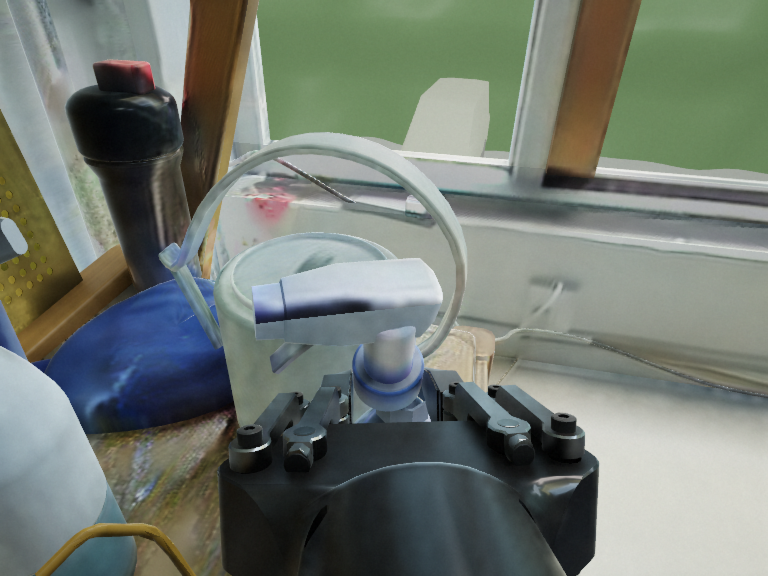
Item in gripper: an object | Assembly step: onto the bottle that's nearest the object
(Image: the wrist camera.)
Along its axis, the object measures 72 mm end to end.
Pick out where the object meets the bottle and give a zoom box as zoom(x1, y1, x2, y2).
zoom(220, 140, 490, 410)
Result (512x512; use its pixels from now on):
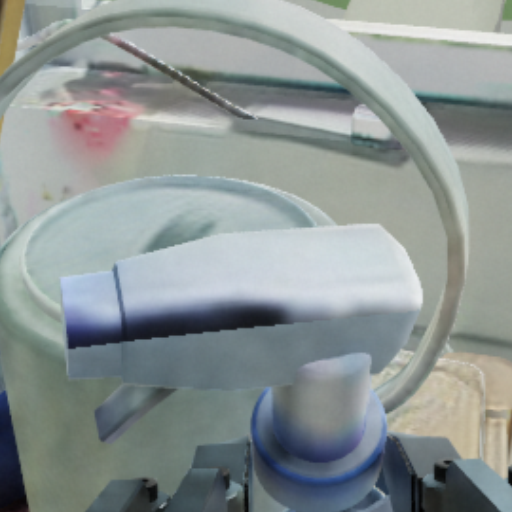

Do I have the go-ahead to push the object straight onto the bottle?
No. Swing the object's top 17 degrees away from the camera, pivoting on its bottom. Move the object 8 mm right. Then guide it straight on.

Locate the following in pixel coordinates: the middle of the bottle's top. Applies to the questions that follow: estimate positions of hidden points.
[348, 475]

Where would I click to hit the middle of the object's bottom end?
[317, 454]

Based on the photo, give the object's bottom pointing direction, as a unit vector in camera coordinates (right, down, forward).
[-0.02, 0.63, 0.77]

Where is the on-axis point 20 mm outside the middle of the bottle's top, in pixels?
[352, 414]

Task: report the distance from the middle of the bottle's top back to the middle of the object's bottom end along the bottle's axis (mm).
7

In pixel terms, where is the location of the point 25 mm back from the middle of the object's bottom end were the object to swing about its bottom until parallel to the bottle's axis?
[320, 375]

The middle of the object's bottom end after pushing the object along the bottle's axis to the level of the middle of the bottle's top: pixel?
[316, 473]
